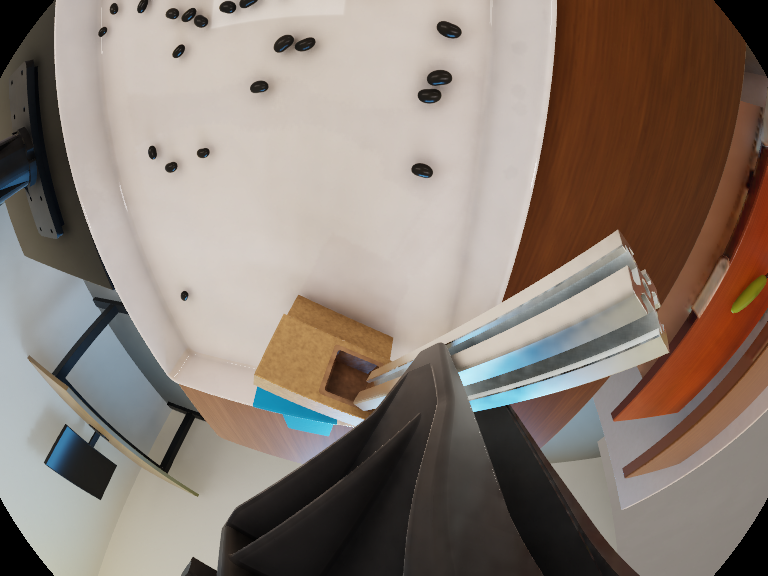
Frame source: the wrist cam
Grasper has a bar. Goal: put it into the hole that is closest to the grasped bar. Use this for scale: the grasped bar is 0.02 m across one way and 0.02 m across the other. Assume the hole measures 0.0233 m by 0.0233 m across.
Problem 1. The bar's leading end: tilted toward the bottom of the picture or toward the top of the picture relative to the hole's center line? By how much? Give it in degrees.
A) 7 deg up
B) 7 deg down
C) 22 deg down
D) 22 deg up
A
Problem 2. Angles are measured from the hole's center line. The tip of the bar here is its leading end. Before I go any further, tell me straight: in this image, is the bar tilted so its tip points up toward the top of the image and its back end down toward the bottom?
Yes
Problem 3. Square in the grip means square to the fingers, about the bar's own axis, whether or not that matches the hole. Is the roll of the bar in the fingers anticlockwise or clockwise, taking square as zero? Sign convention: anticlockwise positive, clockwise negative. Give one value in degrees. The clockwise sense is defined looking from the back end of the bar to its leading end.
-1
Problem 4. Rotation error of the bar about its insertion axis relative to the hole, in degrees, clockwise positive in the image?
+13
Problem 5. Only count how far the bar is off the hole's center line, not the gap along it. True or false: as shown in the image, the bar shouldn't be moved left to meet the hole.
False
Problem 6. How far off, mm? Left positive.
-12.3 mm
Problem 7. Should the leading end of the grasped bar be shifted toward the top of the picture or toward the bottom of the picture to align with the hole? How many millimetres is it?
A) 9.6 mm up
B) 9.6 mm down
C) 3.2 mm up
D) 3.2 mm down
A
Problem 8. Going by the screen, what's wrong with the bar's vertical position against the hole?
It's low
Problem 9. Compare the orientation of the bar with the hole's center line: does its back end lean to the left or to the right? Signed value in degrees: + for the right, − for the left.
3
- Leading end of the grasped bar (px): (379, 397)
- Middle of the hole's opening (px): (353, 378)
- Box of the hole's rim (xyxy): [324, 349, 379, 407]
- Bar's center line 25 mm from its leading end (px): (405, 390)
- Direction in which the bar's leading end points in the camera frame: [-0.45, 0.43, 0.78]
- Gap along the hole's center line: 3.7 mm
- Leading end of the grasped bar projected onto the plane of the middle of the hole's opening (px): (376, 399)
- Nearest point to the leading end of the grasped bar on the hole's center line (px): (355, 375)
